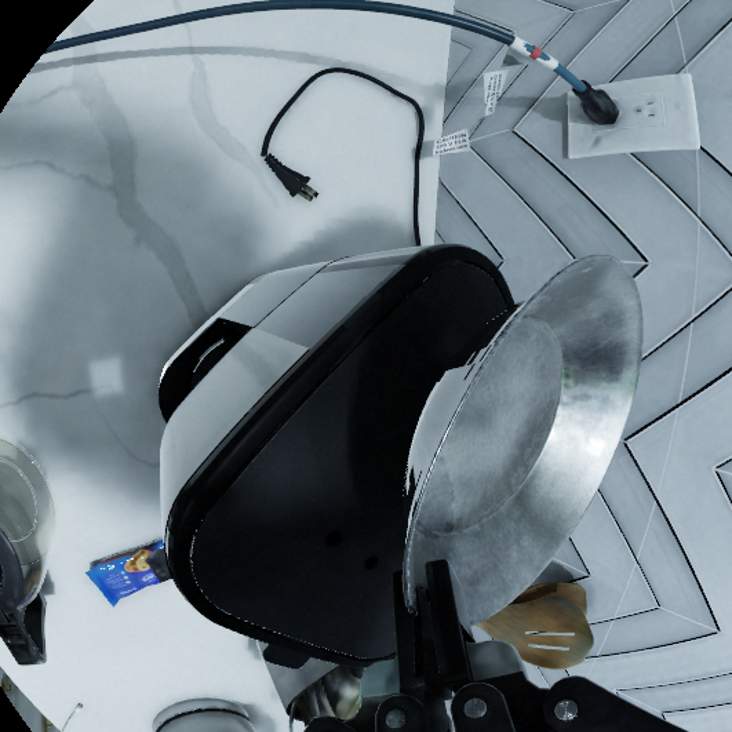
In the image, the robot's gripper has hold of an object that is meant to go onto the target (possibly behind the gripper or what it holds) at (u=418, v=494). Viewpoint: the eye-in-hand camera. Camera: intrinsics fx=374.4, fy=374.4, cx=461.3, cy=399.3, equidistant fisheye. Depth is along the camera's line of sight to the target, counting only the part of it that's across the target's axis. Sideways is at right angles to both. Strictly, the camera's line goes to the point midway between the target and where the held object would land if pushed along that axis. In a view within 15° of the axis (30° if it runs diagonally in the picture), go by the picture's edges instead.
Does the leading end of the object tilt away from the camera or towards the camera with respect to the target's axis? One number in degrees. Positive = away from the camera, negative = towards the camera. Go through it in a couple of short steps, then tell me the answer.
Leading end at x=495, y=430
30 mm back along its center line: x=567, y=464
If it were straight, that would be at x=567, y=455
The difference has a component of 5.1 px away from the camera
At about 1.28 px/mm, that's 5.1 / 1.28 = 4.0 mm
Its rear end leans asin(4.0 / 30) = 8° that way, so its leading end points towards the camera
Answer: -8
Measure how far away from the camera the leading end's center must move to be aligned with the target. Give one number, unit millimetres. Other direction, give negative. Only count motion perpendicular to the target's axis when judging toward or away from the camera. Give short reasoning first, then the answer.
Leading end at x=495, y=430, target at x=418, y=494
Gap along the axis ≈ 15.8 mm
Pushed straight on, it lands at x=464, y=419
Its miss has a component of 9.3 px away from the camera
Scale that way ≈ 1.74 px/mm
Offset = 9.3 / 1.74 = 5.3 mm
Answer: -5.3
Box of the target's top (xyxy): [137, 221, 559, 671]
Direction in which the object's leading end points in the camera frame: [-0.75, -0.33, 0.58]
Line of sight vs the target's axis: 48 degrees
